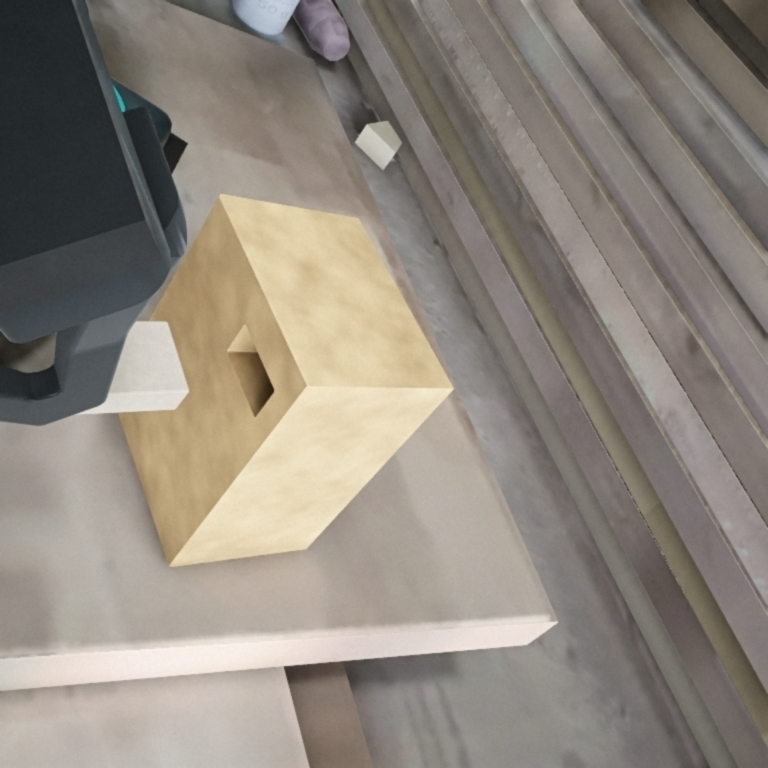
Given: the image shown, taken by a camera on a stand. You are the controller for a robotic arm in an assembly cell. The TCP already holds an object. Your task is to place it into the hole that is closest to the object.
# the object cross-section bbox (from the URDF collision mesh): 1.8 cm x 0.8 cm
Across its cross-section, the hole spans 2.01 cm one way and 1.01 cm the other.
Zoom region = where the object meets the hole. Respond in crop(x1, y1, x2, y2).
crop(10, 180, 380, 550)
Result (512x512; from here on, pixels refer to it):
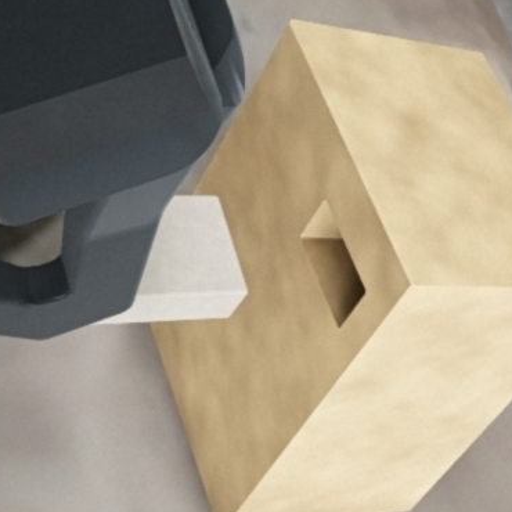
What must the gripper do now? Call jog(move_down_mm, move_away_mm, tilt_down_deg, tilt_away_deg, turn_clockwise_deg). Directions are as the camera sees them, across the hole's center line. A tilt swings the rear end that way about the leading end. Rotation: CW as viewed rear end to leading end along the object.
jog(0.6, -0.6, -3, -1, -7)
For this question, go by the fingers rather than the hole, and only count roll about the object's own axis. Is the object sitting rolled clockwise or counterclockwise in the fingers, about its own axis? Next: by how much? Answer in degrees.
1° clockwise
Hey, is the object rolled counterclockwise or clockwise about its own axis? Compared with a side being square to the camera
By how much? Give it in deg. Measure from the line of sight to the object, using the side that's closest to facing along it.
32° counterclockwise
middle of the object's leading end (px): [224, 256]
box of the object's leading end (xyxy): [199, 194, 249, 318]
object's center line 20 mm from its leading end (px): [99, 258]
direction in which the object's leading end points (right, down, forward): [0.76, -0.03, 0.65]
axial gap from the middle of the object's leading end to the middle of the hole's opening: 19.7 mm
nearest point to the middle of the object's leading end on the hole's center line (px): [225, 260]
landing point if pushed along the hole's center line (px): [330, 259]
